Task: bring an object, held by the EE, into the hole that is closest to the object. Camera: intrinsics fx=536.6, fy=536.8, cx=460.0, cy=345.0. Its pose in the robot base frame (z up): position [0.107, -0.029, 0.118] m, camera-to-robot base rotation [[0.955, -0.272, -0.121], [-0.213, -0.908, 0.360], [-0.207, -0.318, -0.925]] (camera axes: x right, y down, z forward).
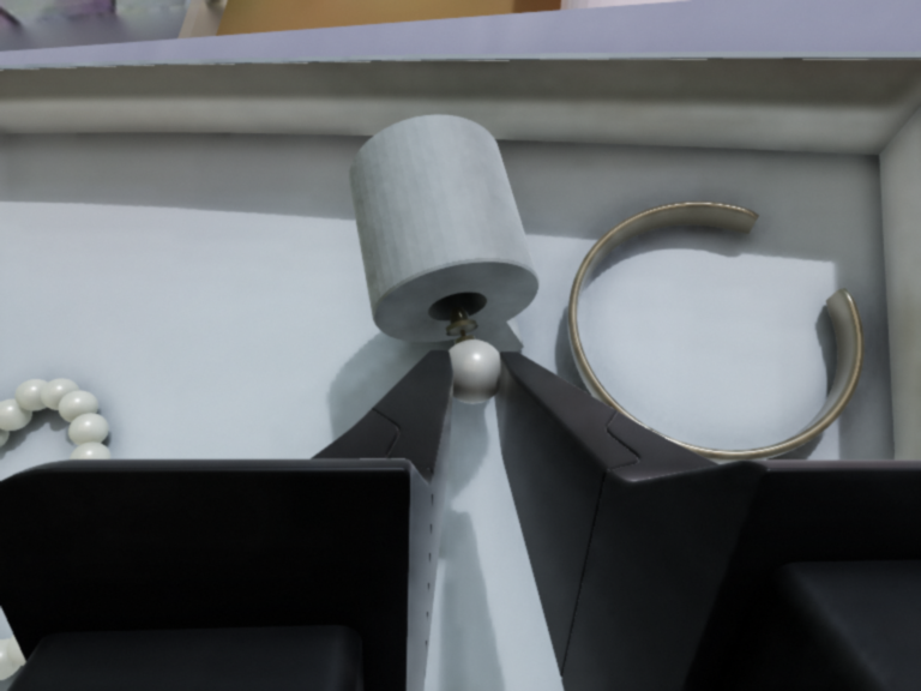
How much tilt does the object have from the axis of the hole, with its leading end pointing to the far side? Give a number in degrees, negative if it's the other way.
-7

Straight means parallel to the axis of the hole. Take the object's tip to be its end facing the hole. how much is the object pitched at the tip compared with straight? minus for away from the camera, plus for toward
+7°

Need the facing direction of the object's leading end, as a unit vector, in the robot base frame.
[-0.01, 0.99, 0.12]

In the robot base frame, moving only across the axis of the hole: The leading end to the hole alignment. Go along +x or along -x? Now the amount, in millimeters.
+x, 0.3 mm

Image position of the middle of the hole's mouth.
[457, 307]

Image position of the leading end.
[456, 308]

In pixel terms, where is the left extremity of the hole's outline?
[428, 314]

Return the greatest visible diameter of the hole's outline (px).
60 px

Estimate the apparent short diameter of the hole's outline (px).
26 px

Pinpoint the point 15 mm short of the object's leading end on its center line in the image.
[474, 376]

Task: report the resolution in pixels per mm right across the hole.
4.8

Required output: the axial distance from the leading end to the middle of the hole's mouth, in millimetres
0.3 mm

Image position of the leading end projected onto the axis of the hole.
[458, 308]

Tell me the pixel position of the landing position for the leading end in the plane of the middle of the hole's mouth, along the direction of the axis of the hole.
[456, 306]
